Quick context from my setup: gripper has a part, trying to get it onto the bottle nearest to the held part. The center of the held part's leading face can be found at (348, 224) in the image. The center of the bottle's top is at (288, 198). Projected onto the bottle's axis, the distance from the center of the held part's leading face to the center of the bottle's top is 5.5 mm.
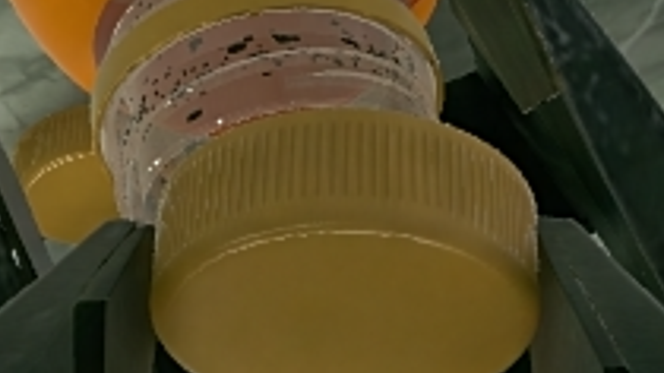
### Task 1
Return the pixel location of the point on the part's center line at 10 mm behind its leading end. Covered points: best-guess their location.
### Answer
(346, 305)
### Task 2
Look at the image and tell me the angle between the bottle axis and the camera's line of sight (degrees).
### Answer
56°
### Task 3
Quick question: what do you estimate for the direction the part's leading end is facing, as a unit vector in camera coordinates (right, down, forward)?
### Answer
[-0.02, -0.76, 0.65]
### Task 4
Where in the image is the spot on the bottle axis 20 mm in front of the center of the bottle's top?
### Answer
(321, 359)
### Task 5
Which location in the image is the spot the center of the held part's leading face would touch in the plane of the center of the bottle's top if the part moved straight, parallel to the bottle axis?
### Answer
(338, 183)
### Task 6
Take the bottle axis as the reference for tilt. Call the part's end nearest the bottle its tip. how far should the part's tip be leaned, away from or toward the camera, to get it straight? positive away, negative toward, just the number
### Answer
-2°
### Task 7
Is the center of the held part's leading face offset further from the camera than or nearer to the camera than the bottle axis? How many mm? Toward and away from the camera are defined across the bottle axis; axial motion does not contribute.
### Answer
nearer, 1 mm
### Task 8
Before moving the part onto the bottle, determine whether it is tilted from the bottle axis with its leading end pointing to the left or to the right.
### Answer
right
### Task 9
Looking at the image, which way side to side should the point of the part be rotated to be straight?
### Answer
Left
